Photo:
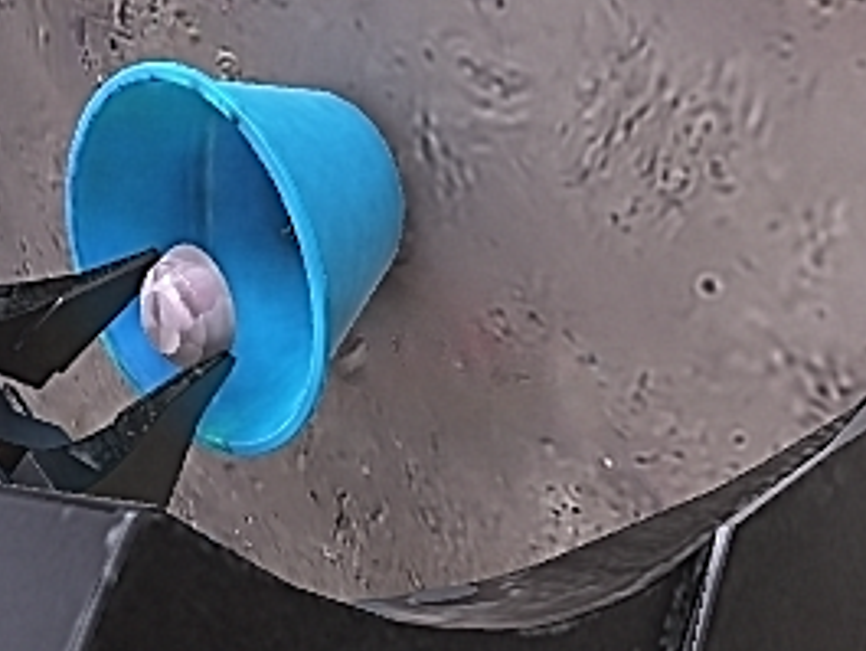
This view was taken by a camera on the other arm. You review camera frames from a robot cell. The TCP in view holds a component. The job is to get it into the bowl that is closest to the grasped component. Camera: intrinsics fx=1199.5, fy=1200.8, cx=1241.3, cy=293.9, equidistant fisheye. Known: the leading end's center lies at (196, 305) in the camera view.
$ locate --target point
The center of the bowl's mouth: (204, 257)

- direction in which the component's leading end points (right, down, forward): [-0.01, -0.29, 0.96]
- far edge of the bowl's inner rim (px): (126, 305)
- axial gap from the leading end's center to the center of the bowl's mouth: 13 mm
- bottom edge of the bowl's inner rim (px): (277, 412)
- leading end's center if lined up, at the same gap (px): (184, 268)
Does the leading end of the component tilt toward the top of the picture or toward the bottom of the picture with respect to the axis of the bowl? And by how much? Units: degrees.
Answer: 4.5 degrees down
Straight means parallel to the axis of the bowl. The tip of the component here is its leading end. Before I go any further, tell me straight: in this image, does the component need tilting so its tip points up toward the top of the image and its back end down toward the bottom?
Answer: Yes
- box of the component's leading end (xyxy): [158, 243, 236, 366]
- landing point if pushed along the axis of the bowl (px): (216, 294)
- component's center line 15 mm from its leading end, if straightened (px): (172, 320)
